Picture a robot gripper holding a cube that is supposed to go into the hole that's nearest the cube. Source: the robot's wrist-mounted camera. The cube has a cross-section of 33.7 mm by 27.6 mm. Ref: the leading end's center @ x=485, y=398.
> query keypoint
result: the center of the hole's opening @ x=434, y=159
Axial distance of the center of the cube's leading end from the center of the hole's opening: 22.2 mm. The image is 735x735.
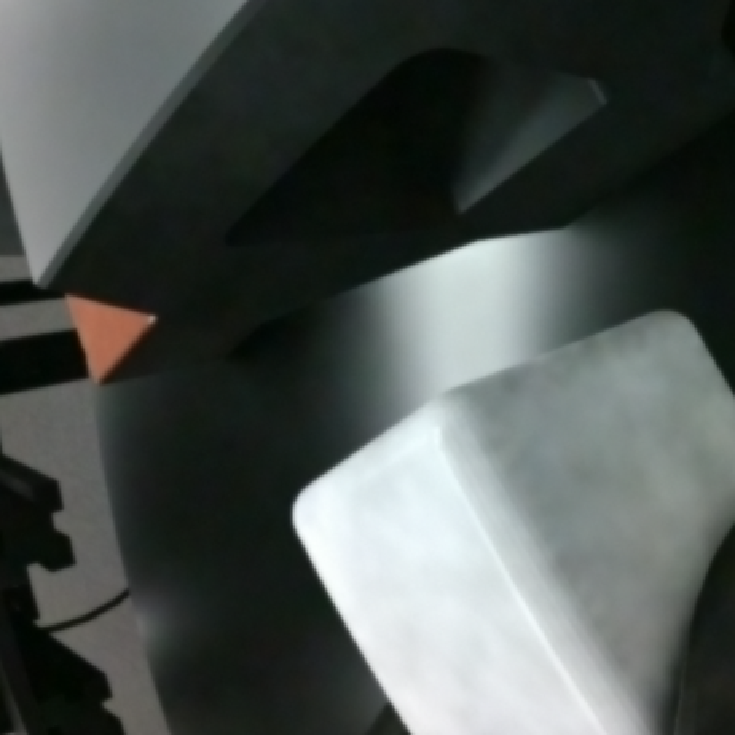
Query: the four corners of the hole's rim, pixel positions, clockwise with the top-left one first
x=210, y=249, x=421, y=42, x=627, y=87, x=442, y=227

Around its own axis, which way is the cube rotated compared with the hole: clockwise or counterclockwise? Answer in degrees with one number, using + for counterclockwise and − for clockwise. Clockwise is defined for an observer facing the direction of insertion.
9

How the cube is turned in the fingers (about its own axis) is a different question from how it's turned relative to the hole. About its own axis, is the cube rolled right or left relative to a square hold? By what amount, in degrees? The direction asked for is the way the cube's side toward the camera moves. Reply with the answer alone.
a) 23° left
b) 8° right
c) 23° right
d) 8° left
d

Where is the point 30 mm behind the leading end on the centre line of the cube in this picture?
x=651, y=685

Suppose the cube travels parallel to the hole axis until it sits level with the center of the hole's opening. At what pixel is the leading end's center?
x=377, y=186

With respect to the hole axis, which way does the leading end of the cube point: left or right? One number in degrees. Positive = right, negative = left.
0

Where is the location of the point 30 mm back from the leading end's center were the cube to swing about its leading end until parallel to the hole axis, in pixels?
x=651, y=682

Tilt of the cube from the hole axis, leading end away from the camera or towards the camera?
away
